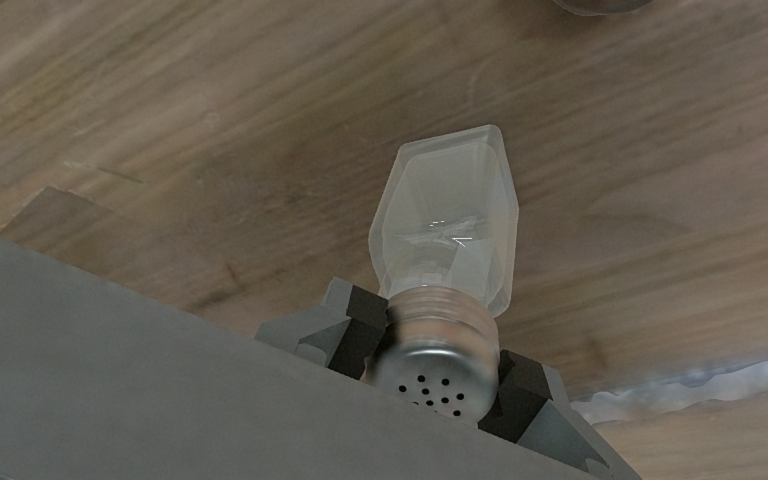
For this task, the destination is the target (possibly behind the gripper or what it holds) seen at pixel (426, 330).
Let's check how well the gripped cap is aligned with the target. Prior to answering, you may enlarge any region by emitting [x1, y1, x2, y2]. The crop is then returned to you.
[350, 200, 610, 460]
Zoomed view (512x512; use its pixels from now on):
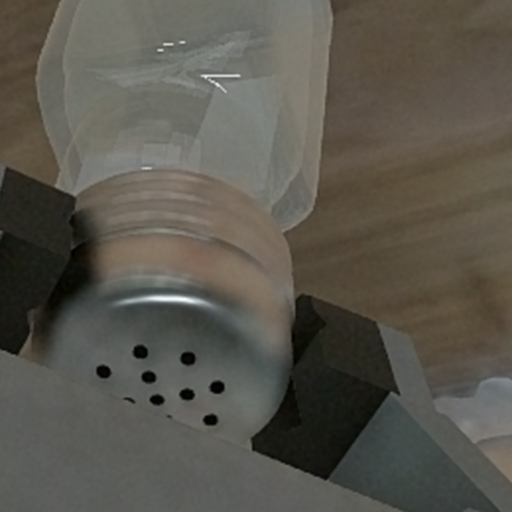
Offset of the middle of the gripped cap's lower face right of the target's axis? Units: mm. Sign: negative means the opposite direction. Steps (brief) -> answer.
Leading end at [165, 270], target at [150, 257]
Gap along the axis ≈ 2.0 mm
Pushed straight on, it lands at [167, 260]
Its miss has a component of 16.6 px right
Scale that way ≈ 7.59 px/mm
Offset = 16.6 / 7.59 = 2.2 mm
Answer: 2.2
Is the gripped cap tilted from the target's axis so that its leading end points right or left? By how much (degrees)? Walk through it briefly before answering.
Leading end at [165, 270]
20 mm back along its center line: [158, 383]
If it were straight, that would be at [143, 381]
The difference has a component of 15.2 px right
At about 8.65 px/mm, that's 15.2 / 8.65 = 1.8 mm
Its back end leans asin(1.8 / 20) = 5° that way, so its leading end points left
Answer: 5 degrees left
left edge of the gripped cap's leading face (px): [42, 249]
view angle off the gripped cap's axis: 41 degrees
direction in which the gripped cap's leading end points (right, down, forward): [0.11, -0.52, 0.85]
